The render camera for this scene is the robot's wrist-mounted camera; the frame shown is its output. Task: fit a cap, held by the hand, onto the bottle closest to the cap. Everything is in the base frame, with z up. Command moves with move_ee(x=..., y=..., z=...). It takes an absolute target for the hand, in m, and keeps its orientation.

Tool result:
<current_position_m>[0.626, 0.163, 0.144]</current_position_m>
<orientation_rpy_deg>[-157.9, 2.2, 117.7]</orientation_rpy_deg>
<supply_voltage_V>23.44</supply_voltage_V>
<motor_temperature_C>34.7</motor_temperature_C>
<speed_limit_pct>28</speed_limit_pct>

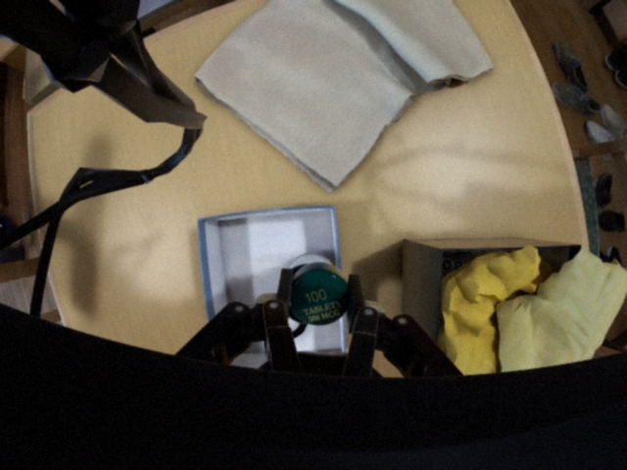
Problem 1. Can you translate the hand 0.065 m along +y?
move_ee(x=0.626, y=0.228, z=0.144)
